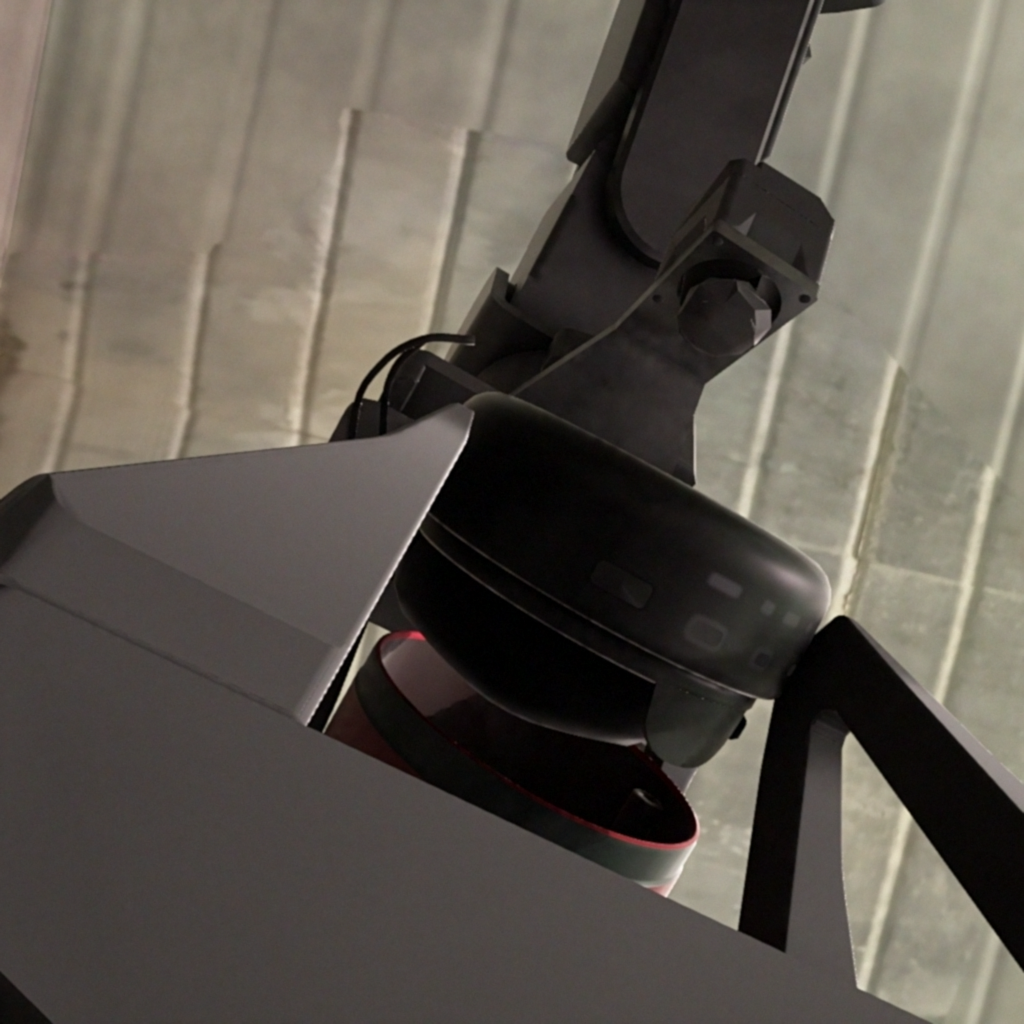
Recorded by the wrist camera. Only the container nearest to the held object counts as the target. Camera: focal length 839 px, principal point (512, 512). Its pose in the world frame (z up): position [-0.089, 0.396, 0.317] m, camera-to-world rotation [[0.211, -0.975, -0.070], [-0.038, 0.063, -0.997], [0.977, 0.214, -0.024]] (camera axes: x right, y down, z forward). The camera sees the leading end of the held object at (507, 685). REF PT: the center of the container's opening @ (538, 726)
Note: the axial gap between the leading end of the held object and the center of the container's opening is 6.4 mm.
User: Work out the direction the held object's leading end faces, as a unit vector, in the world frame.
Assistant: [-0.96, 0.00, -0.28]
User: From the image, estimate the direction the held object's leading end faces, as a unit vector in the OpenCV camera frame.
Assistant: [-0.48, 0.87, 0.08]
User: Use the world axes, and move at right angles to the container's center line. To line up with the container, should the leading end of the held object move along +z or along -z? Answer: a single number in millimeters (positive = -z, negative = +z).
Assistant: -8.9
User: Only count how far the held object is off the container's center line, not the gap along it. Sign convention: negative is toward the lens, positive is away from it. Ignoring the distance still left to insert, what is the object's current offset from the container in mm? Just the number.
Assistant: -10.9
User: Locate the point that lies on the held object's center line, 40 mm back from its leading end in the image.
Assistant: (625, 474)
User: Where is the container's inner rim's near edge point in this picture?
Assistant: (512, 782)
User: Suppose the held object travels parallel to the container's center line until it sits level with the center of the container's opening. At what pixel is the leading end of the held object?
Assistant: (489, 718)
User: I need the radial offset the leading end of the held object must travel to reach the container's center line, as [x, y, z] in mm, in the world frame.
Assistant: [-2.7, -9.9, 8.9]
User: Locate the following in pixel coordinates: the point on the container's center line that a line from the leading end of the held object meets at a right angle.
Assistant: (555, 695)
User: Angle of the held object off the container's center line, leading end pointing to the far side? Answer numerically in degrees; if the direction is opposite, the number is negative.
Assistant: 0
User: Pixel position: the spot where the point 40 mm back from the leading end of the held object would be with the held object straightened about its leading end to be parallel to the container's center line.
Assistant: (626, 475)
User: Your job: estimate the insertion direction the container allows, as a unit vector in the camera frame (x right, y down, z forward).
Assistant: [-0.49, 0.87, 0.07]
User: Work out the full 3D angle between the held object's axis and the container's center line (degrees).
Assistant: 0 degrees
